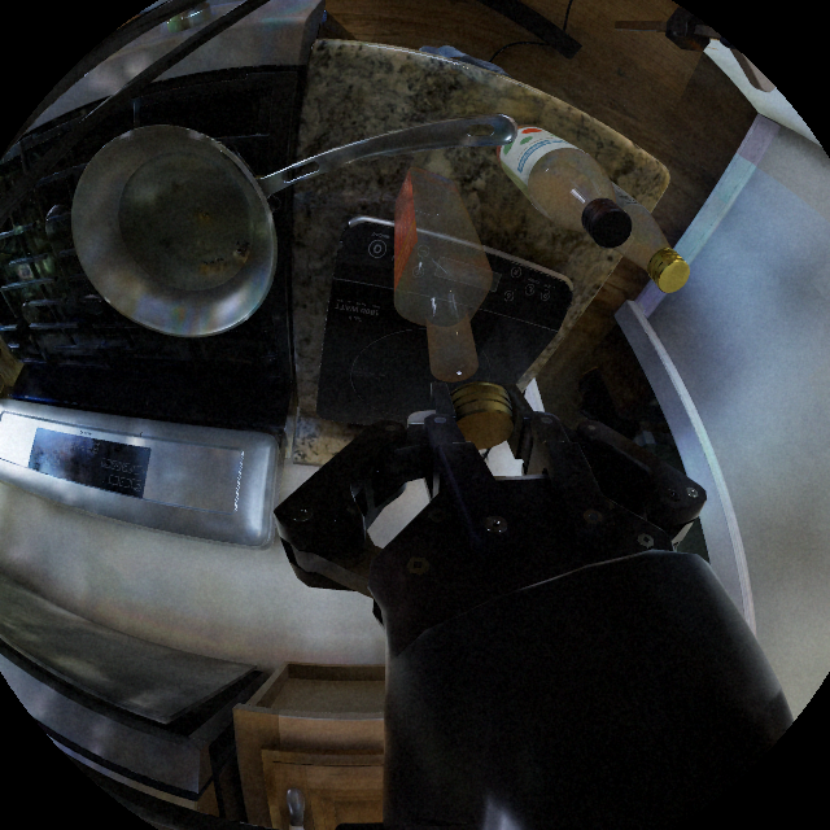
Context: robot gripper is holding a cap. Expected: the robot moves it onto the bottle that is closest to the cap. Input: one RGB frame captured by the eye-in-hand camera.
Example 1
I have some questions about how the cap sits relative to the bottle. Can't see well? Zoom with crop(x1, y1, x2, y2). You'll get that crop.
crop(400, 330, 530, 460)
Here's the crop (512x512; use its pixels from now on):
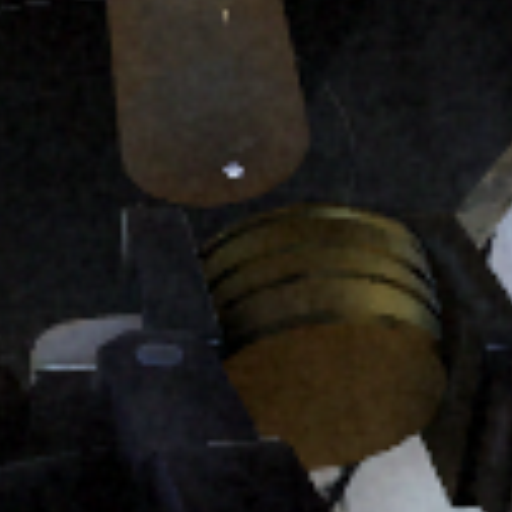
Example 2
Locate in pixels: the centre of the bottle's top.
(215, 147)
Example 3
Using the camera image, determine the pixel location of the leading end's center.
(303, 290)
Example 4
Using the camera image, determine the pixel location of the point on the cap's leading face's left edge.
(178, 309)
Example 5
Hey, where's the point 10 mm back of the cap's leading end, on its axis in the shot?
(314, 356)
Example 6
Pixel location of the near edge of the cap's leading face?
(292, 204)
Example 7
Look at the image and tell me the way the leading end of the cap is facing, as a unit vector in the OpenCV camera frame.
[-0.01, -0.79, 0.62]
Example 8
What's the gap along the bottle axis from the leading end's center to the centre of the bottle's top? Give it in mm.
23 mm
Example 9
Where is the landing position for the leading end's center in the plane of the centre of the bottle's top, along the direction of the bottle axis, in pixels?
(278, 148)
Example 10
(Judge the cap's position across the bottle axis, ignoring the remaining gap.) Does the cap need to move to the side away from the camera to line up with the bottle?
No
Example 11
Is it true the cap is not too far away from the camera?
No
